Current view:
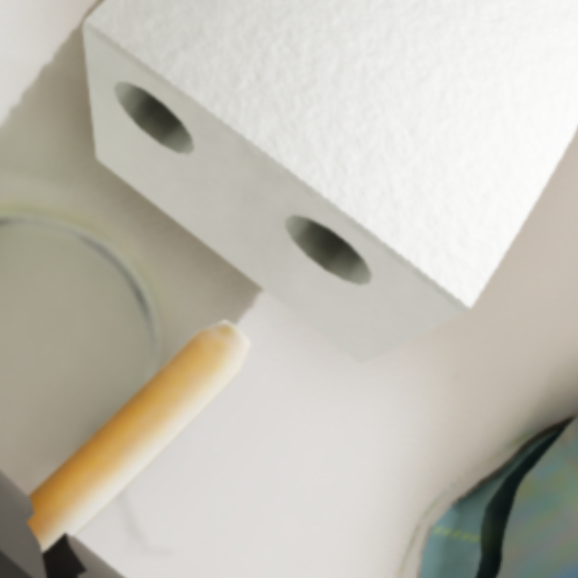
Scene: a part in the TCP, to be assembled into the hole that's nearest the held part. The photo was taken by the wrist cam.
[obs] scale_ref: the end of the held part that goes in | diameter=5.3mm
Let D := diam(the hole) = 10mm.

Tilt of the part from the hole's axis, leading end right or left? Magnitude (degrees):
right, 5 degrees

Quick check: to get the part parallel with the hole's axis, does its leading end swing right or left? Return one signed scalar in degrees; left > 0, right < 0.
+5

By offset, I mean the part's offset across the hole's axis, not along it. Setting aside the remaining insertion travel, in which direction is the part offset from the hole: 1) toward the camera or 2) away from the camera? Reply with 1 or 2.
1

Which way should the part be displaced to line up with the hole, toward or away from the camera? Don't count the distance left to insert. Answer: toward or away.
away

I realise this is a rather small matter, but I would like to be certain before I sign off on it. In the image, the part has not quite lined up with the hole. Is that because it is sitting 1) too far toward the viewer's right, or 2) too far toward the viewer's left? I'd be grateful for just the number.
2

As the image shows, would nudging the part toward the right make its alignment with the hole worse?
No

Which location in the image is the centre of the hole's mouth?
(327, 250)

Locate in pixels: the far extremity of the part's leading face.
(234, 336)

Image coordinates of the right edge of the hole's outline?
(370, 283)

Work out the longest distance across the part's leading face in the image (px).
50 px

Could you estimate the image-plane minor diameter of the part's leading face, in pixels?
10 px

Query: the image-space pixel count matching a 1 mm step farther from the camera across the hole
3.6

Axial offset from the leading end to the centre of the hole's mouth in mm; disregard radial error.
11.7 mm

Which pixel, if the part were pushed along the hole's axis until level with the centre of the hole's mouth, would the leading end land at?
(315, 232)

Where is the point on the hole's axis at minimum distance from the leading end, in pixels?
(251, 349)
